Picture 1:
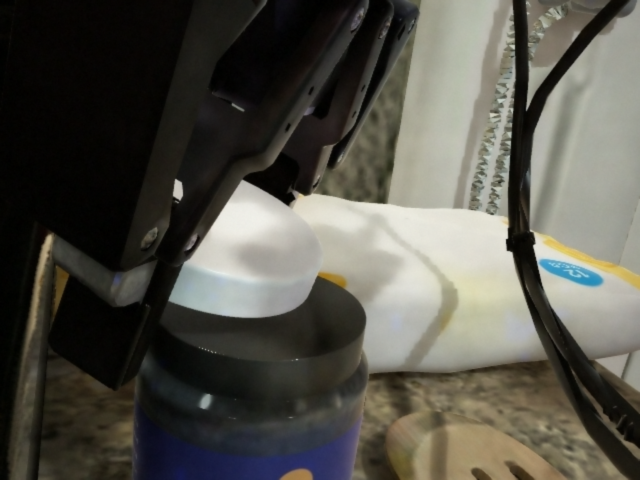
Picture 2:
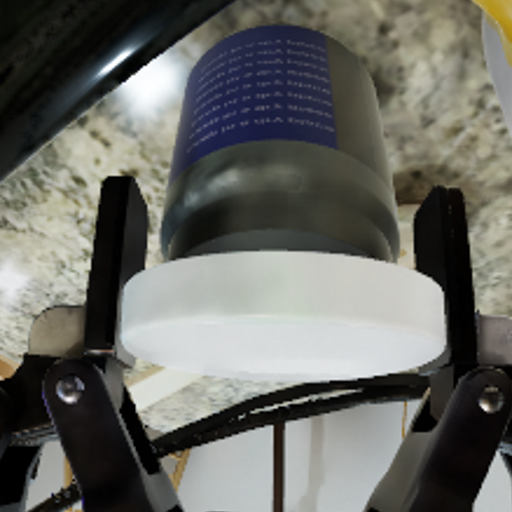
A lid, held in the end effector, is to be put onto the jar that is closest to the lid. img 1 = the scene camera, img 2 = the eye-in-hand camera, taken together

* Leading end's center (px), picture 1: [200, 244]
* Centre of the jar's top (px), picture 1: [260, 302]
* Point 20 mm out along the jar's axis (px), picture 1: [267, 234]
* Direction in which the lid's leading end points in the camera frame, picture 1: [-0.39, 0.84, 0.38]
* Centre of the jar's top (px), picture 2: [279, 305]
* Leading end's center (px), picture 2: [283, 306]
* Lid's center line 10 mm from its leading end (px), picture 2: [282, 354]
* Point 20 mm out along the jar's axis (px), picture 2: [276, 379]
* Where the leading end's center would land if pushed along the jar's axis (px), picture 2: [284, 257]
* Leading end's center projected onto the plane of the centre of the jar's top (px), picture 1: [197, 285]

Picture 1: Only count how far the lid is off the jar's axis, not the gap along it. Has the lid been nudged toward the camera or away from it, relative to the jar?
Away from it

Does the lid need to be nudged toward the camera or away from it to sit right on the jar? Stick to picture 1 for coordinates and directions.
Toward it

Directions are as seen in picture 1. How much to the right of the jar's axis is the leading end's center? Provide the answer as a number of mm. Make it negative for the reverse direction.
-17.7

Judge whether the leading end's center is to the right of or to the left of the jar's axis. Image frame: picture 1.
Left

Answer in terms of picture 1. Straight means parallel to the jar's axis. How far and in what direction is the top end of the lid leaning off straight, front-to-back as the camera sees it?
6° toward the camera

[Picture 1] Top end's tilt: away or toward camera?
toward

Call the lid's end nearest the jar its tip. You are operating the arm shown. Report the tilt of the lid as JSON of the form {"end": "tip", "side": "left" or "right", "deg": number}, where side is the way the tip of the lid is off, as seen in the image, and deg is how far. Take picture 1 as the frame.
{"end": "tip", "side": "left", "deg": 16}

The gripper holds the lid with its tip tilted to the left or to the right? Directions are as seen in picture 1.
The tip is tilted to the left.
